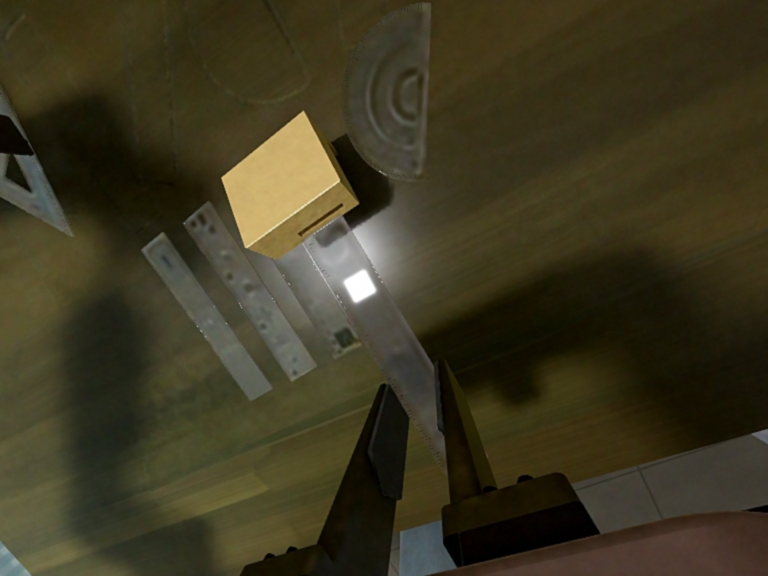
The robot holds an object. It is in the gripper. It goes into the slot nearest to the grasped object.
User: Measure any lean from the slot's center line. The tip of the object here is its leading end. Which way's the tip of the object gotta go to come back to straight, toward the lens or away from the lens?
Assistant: Away

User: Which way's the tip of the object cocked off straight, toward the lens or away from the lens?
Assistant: Toward

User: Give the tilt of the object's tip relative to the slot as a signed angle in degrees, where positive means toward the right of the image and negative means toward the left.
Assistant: -6°

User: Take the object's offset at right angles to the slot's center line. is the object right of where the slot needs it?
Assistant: no

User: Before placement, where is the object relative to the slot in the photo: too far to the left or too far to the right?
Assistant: It's too far to the left.

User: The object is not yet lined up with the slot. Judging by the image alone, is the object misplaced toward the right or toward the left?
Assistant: Toward the left
